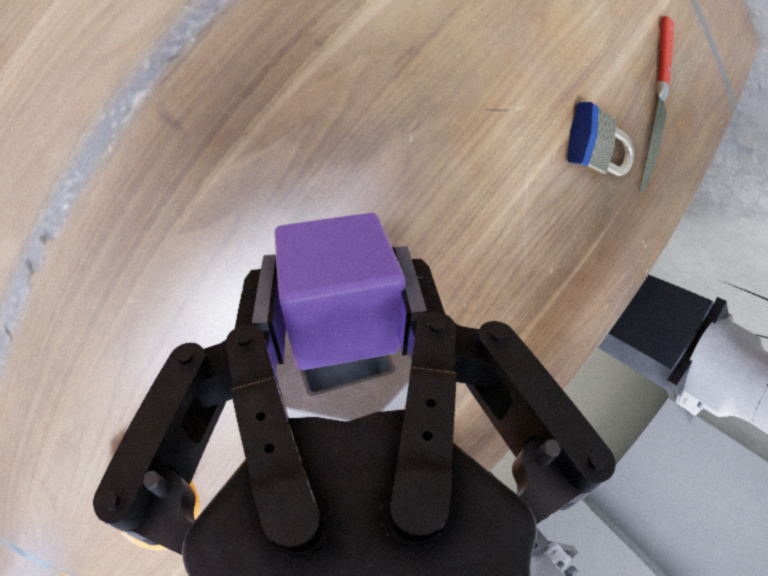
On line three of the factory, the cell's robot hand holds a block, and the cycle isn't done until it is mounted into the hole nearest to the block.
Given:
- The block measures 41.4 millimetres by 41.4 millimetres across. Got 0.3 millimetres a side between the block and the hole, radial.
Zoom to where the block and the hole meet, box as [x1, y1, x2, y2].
[210, 190, 500, 480]
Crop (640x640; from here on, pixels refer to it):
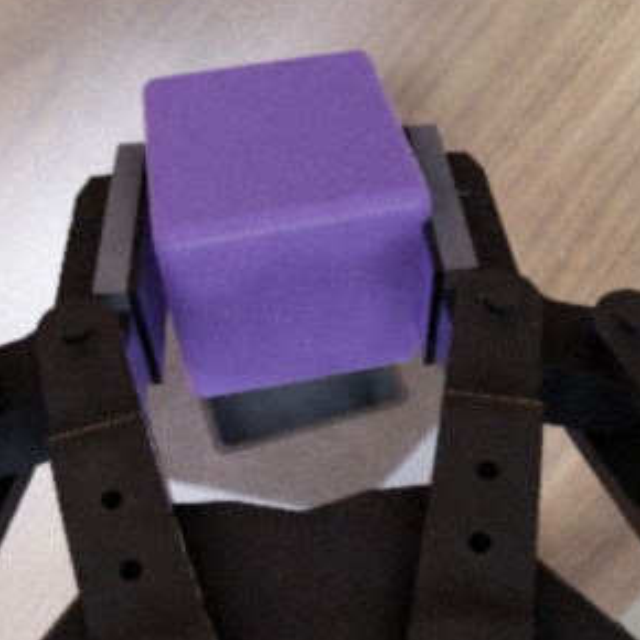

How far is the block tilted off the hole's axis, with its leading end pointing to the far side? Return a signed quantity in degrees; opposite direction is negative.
-3.4

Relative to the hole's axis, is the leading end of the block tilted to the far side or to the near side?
Near side

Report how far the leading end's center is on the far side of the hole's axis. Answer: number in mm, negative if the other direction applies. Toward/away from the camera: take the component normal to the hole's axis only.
-13.2

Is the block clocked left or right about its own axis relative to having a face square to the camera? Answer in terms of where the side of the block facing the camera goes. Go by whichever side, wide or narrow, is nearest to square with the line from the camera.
Right

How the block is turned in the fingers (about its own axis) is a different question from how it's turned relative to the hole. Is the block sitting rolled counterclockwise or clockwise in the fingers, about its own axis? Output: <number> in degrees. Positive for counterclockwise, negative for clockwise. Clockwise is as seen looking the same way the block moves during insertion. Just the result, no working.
+7.4

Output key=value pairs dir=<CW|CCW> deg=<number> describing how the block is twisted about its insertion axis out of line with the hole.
dir=CW deg=6.0

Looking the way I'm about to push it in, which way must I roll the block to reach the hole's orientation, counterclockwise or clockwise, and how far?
Counterclockwise, 6.0°.

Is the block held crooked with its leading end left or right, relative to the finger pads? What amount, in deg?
Right, 0.1 degrees

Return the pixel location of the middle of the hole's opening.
(286, 348)

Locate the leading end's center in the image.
(286, 298)

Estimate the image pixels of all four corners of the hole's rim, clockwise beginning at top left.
(180, 301), (342, 260), (402, 397), (222, 448)

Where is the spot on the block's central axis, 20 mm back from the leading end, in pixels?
(280, 224)

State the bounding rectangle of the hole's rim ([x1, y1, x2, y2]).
[180, 260, 402, 448]

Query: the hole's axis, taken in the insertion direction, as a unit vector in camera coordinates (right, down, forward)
[-0.05, 0.67, 0.74]

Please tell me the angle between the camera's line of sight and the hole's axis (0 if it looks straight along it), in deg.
33.7 degrees

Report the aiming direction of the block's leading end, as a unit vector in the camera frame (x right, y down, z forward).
[-0.03, 0.71, 0.70]

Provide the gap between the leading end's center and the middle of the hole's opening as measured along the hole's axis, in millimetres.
37.0 mm

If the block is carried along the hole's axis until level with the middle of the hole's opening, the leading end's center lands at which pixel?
(293, 396)

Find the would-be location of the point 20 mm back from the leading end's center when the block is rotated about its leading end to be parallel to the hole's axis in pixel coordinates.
(282, 229)

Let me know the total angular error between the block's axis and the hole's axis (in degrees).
3.4 degrees
